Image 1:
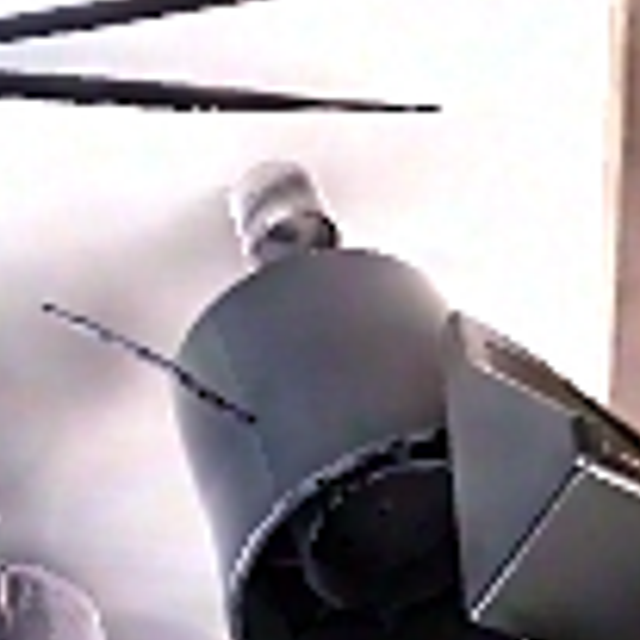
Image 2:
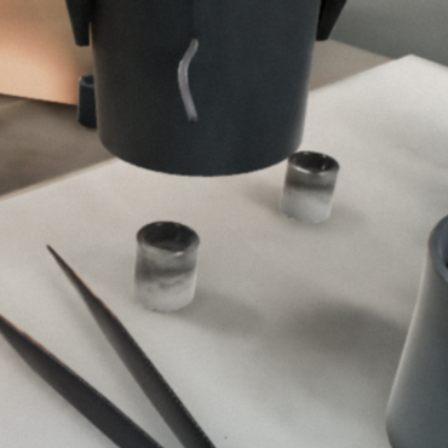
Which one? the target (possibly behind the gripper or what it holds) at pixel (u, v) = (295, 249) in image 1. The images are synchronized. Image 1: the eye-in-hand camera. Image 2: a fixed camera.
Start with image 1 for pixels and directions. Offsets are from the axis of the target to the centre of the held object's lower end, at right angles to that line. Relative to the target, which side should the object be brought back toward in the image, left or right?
Right
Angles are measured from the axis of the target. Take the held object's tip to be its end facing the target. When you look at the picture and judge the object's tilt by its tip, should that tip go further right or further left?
The tip should go further right.
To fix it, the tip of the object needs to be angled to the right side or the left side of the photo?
It needs to be angled to the right side.
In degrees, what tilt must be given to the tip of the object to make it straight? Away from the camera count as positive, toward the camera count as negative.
-3°
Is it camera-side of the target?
No.
